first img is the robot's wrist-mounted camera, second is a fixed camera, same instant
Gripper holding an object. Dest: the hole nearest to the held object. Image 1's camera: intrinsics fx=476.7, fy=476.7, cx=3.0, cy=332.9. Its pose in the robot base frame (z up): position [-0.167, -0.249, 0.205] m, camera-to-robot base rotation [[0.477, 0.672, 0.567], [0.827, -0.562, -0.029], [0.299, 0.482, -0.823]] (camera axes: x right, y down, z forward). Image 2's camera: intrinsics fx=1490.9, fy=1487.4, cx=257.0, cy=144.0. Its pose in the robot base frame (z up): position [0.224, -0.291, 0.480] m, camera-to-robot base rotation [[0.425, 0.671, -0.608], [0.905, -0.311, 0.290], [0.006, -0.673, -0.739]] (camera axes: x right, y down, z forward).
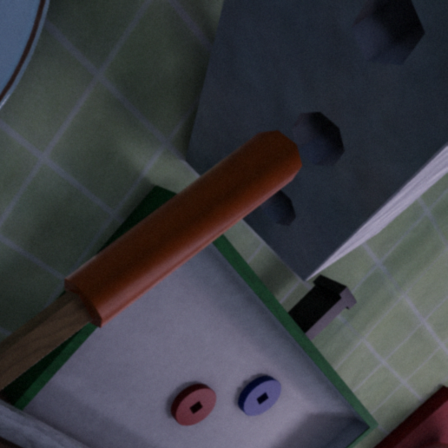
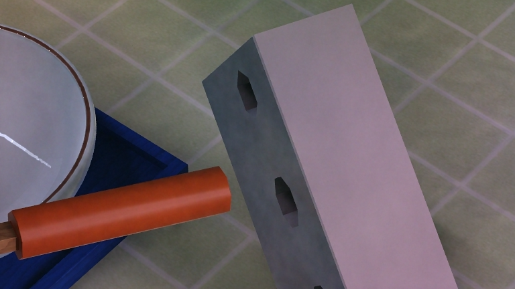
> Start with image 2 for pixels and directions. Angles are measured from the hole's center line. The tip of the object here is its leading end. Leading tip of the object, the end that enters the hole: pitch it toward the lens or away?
Toward the lens
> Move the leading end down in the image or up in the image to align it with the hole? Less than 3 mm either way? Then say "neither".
down
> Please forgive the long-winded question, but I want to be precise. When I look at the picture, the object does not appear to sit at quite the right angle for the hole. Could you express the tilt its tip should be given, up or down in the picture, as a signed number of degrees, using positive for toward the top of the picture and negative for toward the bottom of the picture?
+6°
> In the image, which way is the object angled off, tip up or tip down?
Tip down
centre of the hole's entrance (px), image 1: (317, 139)
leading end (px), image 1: (276, 155)
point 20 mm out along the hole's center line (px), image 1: (264, 175)
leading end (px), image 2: (222, 189)
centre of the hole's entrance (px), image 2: (286, 202)
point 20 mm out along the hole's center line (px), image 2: (234, 220)
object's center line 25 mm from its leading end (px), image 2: (154, 204)
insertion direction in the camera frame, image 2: [0.91, -0.31, 0.29]
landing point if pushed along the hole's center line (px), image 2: (275, 170)
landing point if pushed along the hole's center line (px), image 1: (334, 115)
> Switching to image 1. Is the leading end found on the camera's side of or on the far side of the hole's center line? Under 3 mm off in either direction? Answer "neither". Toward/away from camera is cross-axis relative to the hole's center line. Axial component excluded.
camera's side
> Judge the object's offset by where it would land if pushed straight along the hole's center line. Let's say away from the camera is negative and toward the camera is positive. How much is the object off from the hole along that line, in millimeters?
+11.3 mm
